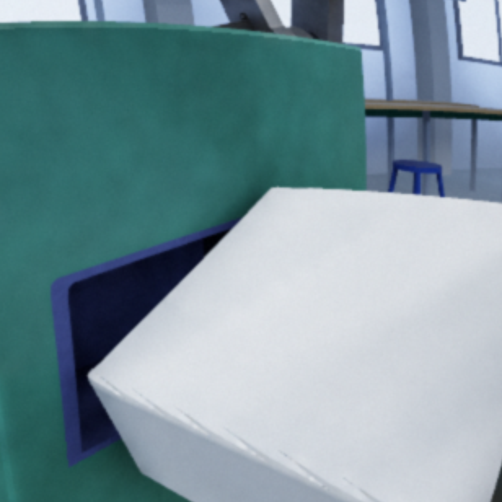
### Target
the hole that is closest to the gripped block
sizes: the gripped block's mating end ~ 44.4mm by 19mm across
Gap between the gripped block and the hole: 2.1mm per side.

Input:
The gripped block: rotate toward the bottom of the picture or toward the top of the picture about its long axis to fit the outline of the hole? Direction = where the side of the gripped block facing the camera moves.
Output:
Up
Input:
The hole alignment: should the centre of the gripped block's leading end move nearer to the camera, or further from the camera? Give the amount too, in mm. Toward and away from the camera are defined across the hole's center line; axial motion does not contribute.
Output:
1 mm further
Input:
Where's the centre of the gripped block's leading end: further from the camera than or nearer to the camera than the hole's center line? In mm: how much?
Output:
1 mm nearer
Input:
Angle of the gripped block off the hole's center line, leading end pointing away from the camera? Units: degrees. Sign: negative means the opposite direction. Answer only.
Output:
4
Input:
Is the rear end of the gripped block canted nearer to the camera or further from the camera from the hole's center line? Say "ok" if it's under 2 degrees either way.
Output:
Nearer
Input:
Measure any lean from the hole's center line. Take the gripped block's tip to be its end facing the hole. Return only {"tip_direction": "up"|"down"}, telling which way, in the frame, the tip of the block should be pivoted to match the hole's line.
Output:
{"tip_direction": "up"}
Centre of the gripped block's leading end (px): [212, 318]
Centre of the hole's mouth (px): [202, 316]
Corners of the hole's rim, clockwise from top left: [66, 285], [287, 209], [283, 335], [81, 453]
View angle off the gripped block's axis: 52 degrees
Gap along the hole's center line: 2 mm
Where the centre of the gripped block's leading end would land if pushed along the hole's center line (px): [200, 314]
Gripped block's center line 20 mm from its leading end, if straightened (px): [334, 359]
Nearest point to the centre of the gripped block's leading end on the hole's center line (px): [214, 319]
